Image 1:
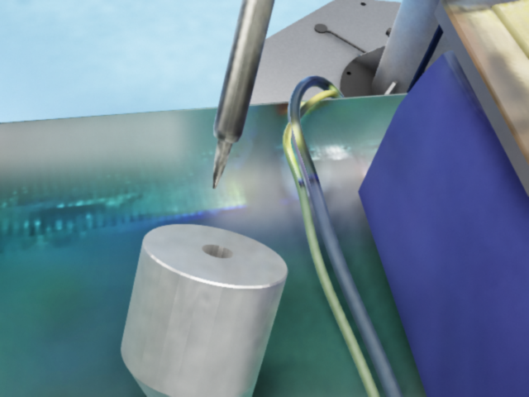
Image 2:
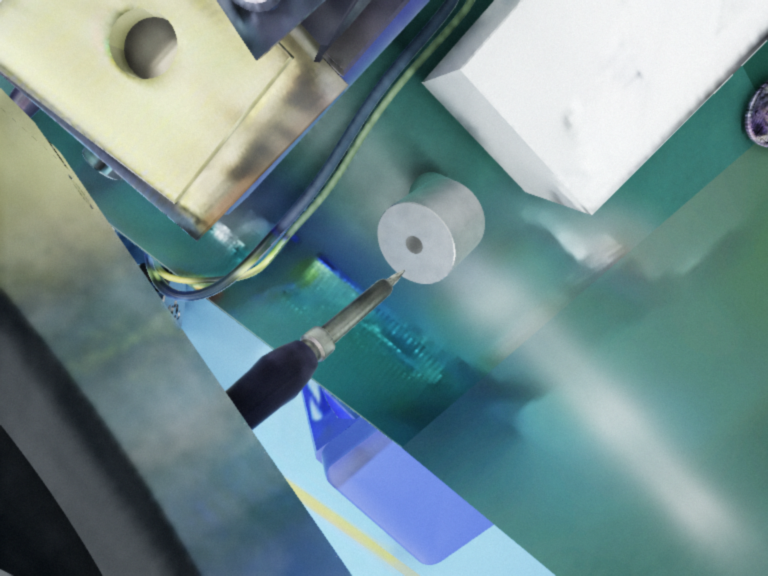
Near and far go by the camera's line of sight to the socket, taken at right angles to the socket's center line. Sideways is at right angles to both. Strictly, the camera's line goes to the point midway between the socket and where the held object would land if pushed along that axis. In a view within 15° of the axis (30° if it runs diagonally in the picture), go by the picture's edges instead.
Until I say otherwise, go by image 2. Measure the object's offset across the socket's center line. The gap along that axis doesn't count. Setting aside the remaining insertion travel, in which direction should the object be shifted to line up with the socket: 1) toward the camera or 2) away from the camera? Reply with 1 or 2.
2
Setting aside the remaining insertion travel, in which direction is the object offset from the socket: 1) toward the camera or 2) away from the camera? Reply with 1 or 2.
1
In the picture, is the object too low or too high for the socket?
It's too low in the picture.
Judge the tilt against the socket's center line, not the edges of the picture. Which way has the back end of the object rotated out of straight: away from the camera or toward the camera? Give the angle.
Away from the camera, 2°
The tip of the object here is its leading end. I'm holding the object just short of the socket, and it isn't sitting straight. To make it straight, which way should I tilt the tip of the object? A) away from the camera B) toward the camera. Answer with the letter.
A
